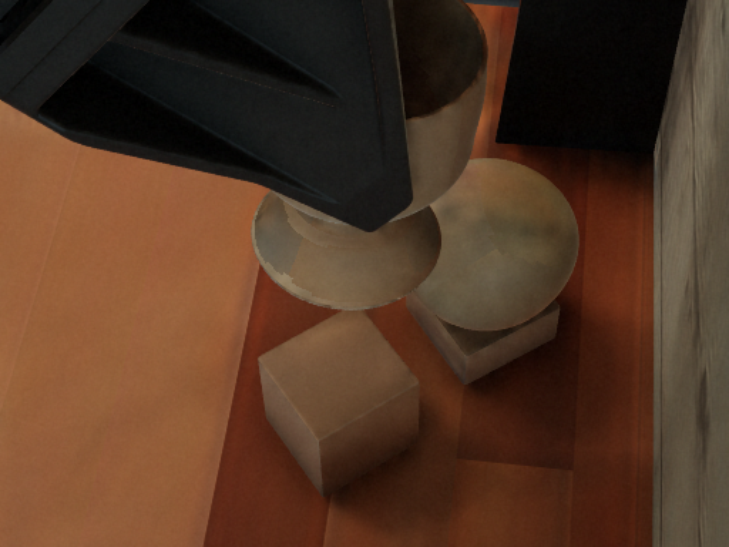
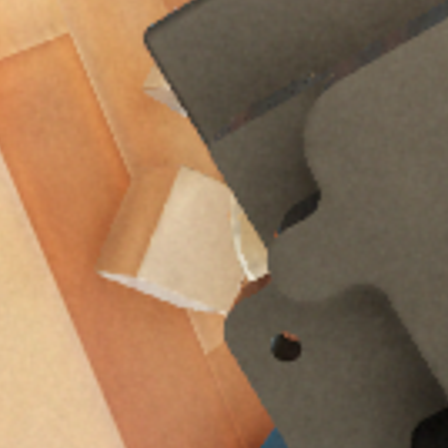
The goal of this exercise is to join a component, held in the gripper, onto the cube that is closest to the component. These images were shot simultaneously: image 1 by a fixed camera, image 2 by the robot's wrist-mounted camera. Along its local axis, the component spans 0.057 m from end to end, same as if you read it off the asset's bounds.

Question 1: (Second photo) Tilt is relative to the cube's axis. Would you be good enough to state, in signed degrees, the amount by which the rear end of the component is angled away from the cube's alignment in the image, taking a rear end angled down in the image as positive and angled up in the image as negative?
-8°

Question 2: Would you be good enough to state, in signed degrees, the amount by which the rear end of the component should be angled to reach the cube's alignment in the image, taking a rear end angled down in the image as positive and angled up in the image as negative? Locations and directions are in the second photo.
+8°

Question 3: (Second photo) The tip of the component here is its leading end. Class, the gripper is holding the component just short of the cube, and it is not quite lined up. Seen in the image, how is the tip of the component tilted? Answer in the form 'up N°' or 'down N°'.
down 8°

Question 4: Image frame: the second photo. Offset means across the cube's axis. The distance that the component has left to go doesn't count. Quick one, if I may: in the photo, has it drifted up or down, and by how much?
Up, 5 mm
